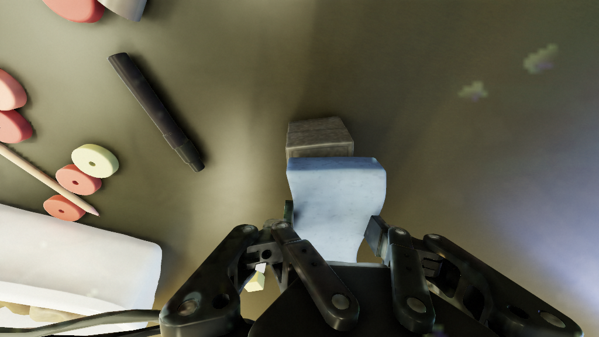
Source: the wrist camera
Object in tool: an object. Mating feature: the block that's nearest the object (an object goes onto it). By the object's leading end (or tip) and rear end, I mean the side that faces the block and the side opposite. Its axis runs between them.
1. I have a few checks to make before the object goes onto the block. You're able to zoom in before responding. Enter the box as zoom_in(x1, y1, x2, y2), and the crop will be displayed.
zoom_in(220, 120, 420, 320)
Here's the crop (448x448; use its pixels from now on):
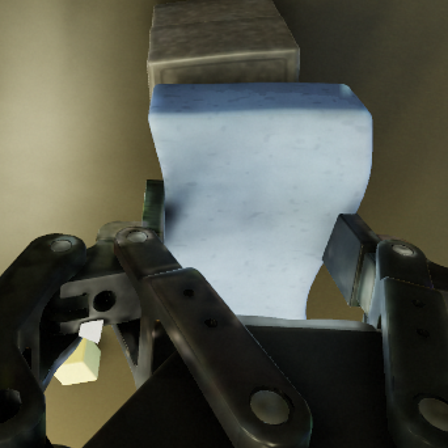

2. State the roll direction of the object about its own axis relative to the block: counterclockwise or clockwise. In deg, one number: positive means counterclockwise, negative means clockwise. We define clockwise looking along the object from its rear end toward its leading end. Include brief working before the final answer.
Across its leading end, its midline runs from (149, 203) to (323, 211)
Matched to the block, that would run from (150, 213) to (325, 200)
So it's rolled about 9° clockwise
Final answer: -9

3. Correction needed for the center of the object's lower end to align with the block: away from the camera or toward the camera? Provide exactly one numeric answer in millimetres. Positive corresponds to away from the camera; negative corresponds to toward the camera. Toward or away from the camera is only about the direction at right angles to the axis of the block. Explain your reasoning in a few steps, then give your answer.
Leading end at (237, 207), block at (228, 195)
Gap along the axis ≈ 7.2 mm
Pushed straight on, it lands at (234, 193)
Its miss has a component of 0.4 px toward the camera
Scale that way ≈ 1.81 px/mm
Offset = 0.4 / 1.81 = 0.2 mm
Final answer: 0.2

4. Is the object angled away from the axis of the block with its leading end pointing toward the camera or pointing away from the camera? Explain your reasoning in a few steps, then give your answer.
Leading end at (237, 207)
20 mm back along its center line: (244, 247)
If it were straight, that would be at (244, 249)
The difference has a component of 2.0 px toward the camera
At about 1.88 px/mm, that's 2.0 / 1.88 = 1.1 mm
Its rear end leans asin(1.1 / 20) = 3° that way, so its leading end points away from the camera
Final answer: away

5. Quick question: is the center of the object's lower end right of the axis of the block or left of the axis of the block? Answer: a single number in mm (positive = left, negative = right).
-2.6

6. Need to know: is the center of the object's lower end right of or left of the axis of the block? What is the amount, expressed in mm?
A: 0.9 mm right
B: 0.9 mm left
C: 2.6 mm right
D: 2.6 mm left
C

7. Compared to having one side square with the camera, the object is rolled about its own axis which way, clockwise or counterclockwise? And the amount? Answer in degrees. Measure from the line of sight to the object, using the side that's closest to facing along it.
clockwise, 15°
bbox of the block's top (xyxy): [143, 45, 303, 294]
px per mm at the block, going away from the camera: 1.8
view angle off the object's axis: 44°
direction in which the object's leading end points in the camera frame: [-0.01, -0.51, 0.86]
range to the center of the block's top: 18.4 cm
